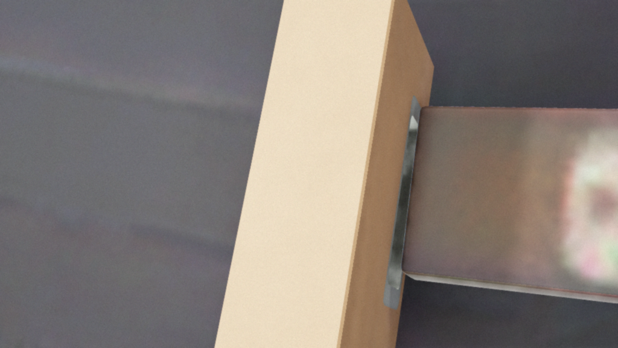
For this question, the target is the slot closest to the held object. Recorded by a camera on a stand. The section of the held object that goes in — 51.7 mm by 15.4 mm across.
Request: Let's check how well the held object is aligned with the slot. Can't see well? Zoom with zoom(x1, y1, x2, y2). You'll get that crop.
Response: zoom(278, 8, 618, 348)
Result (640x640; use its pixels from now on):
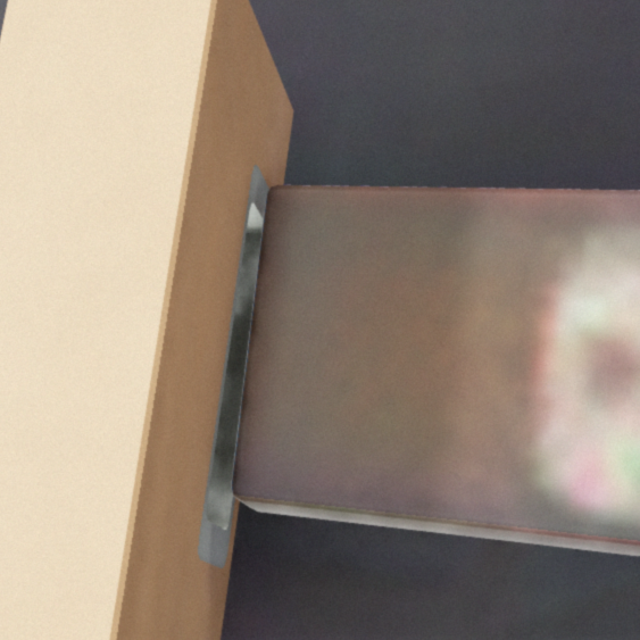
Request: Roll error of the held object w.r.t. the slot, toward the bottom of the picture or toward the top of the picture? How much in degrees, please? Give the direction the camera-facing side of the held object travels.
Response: 0°
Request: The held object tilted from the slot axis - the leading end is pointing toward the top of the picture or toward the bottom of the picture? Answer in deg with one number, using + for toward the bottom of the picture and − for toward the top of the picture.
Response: +1
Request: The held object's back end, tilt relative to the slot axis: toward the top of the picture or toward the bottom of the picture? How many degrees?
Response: 1° up
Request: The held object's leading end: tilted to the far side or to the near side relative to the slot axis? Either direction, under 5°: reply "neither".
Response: neither
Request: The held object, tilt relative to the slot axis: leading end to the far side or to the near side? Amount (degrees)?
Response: 1° to the far side
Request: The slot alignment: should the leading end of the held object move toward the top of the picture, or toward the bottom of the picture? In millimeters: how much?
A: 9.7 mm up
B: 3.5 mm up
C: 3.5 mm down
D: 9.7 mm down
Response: C
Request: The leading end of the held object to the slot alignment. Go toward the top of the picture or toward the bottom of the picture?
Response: down
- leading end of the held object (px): (255,346)
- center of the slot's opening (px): (239,365)
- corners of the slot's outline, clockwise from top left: (251,198), (269,231), (227,531), (204,519)
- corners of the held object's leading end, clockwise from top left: (264,181), (282,214), (245,509), (224,495)
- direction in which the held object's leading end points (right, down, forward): [-0.92, -0.06, 0.39]
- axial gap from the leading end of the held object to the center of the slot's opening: 2.6 mm
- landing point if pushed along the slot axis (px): (239,344)
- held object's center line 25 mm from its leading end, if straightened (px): (414,359)
